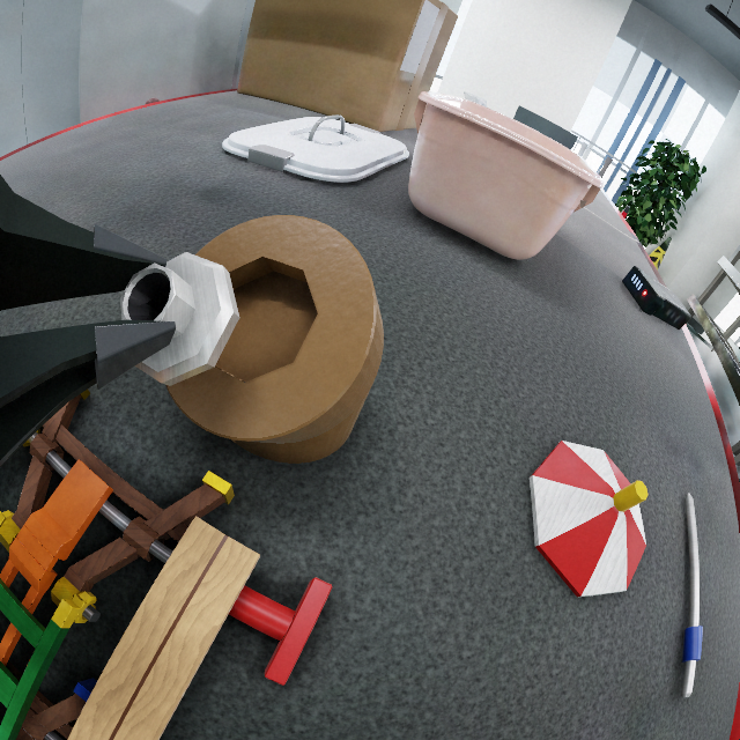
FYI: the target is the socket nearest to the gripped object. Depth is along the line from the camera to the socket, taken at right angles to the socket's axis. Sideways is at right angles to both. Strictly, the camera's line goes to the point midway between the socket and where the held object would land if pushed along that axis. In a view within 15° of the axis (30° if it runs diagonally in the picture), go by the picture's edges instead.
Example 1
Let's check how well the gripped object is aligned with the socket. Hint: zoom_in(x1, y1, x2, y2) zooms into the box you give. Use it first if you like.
zoom_in(90, 180, 410, 500)
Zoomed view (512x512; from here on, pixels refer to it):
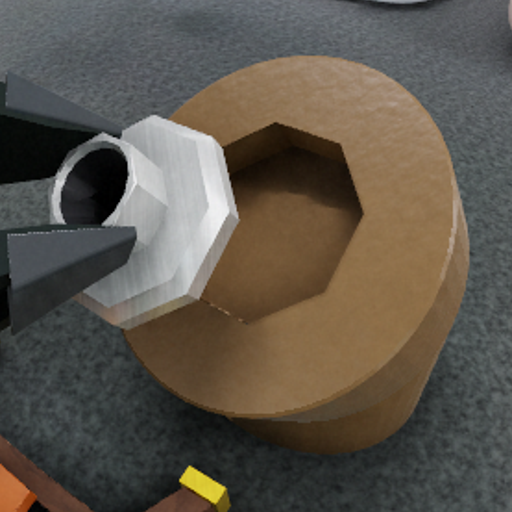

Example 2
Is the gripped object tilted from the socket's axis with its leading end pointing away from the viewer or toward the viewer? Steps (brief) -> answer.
If it were straight, the gripped object would be seen about 42° from end-on
It's seen about 38° from end-on
Its rear end leans 42 - 38 = 4° toward the viewer, so its leading end points away from the viewer
Answer: away

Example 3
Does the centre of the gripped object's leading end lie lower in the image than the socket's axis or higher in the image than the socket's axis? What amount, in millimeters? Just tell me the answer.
lower, 17.5 mm

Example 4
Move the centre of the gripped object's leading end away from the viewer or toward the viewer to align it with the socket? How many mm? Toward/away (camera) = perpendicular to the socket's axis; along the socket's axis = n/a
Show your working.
Leading end at (144, 222), socket at (260, 216)
Gap along the axis ≈ 20.6 mm
Pushed straight in, it lands at (188, 249)
Its miss has a component of 40.6 px away from the viewer
Scale that way ≈ 3.14 px/mm
Offset = 40.6 / 3.14 = 12.9 mm
Answer: toward, 12.9 mm

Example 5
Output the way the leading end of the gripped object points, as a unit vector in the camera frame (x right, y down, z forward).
[0.04, 0.20, 0.98]

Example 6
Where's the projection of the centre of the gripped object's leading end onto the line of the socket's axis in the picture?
(223, 184)
